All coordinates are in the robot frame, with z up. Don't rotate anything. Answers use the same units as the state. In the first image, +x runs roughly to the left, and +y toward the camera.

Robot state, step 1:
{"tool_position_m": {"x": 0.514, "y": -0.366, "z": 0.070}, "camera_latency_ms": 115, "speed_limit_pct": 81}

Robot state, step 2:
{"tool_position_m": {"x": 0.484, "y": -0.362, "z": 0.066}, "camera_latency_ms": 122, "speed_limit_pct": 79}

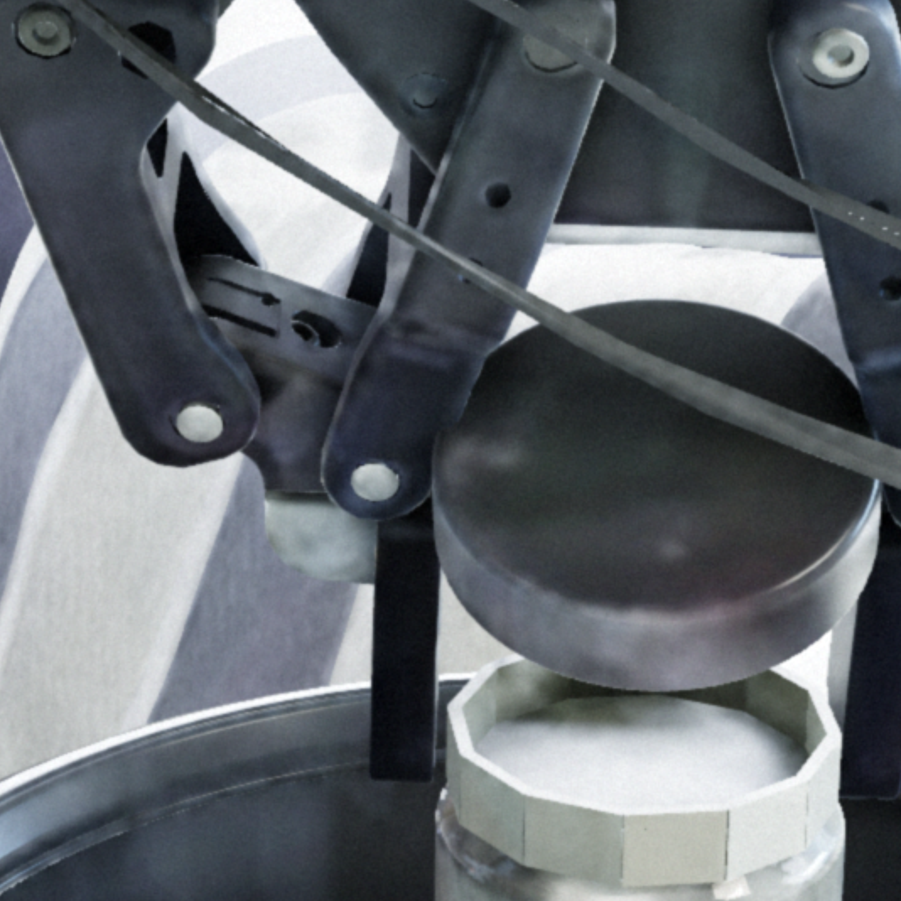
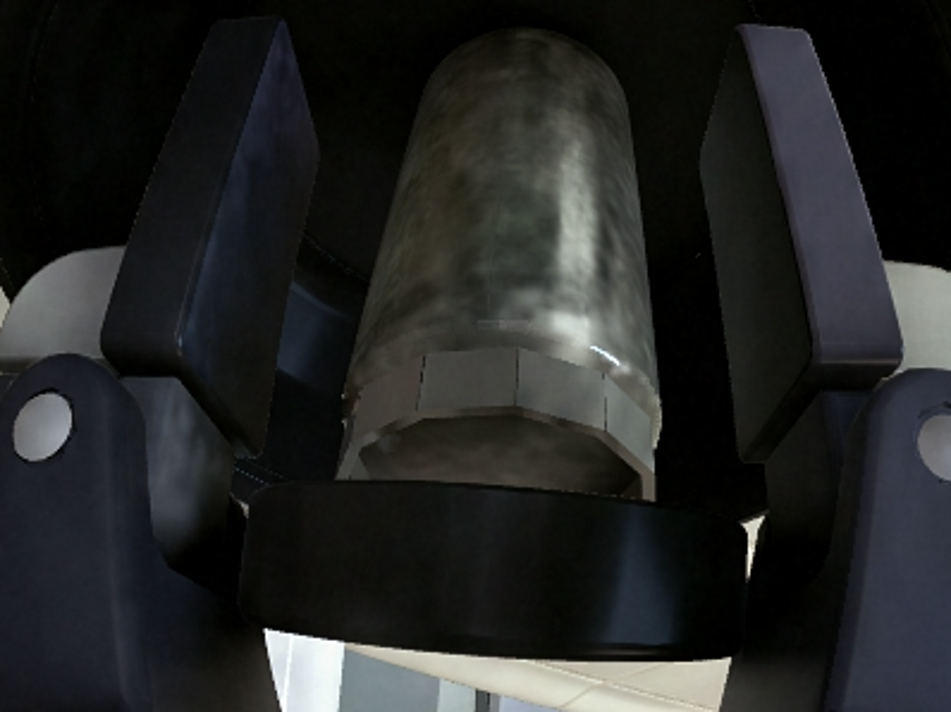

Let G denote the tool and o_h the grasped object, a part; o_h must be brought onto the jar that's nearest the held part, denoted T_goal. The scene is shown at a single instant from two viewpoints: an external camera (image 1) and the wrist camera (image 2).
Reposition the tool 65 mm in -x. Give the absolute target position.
{"x": 0.419, "y": -0.362, "z": 0.066}

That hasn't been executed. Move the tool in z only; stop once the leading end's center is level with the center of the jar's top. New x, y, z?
{"x": 0.484, "y": -0.362, "z": 0.053}
